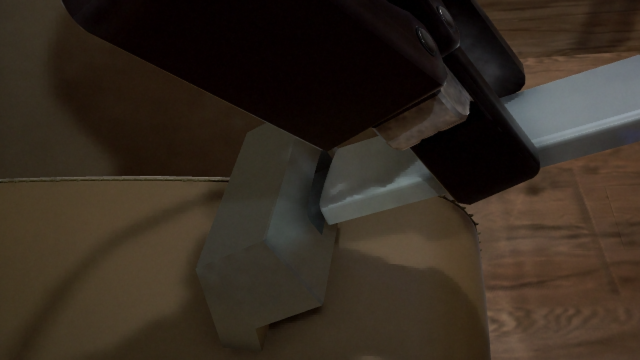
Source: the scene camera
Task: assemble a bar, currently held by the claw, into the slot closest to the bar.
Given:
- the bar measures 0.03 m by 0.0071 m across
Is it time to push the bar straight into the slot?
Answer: No. Swing the bar's rear end 7° up in the image and 4° closer to the camera, pivoting on its leading end. Turn it 6° counterclockwise, as seen from its rear end. Shift the bar 1 mm farther from the camera. Then slide it straight in.
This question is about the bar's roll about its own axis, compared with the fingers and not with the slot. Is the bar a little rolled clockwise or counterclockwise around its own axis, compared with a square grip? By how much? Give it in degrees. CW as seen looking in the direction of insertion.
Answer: clockwise, 9°
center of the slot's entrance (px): (321, 187)
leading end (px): (331, 183)
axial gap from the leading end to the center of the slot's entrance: 4 mm
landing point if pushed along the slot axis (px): (320, 187)
